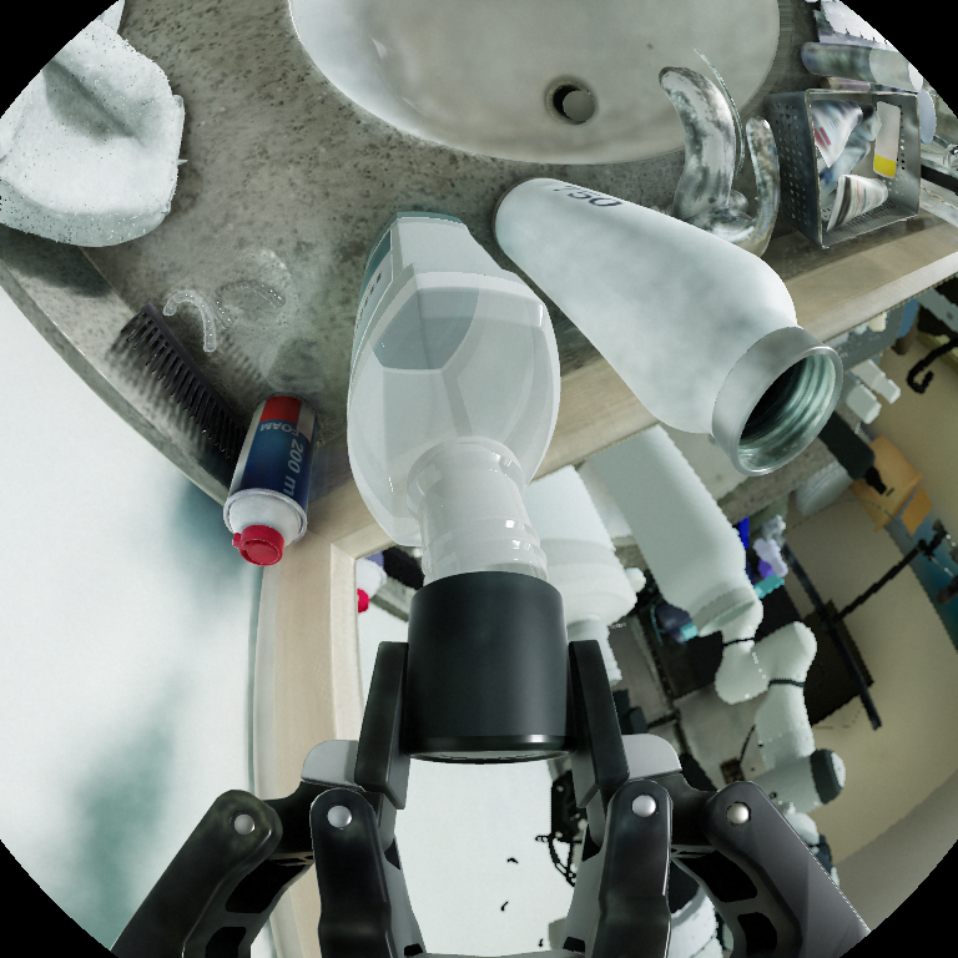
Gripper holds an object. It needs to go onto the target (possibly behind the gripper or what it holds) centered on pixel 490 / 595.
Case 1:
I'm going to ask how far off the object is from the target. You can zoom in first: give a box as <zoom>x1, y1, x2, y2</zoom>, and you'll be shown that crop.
<zoom>280, 480, 650, 850</zoom>
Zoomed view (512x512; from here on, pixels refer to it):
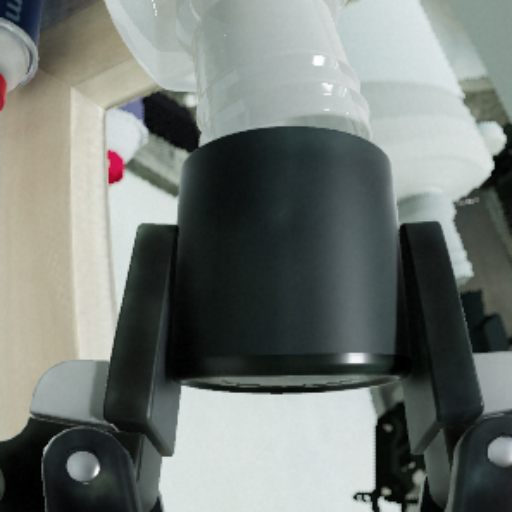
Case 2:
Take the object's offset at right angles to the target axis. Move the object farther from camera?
Yes
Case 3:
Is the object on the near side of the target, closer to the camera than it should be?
Yes
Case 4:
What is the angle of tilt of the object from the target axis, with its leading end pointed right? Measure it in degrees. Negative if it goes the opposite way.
11
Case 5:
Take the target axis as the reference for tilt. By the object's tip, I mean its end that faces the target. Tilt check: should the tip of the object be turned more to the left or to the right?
left
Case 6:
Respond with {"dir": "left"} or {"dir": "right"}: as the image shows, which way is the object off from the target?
{"dir": "left"}
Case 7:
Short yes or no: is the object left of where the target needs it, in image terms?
Yes
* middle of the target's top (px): [291, 159]
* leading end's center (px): [286, 177]
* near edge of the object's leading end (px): [272, 124]
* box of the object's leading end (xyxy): [180, 124, 391, 216]
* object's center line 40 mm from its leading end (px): [289, 382]
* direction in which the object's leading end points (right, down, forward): [-0.01, -0.72, 0.69]
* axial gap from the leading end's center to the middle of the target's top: 4.8 mm
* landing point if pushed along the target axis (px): [281, 156]
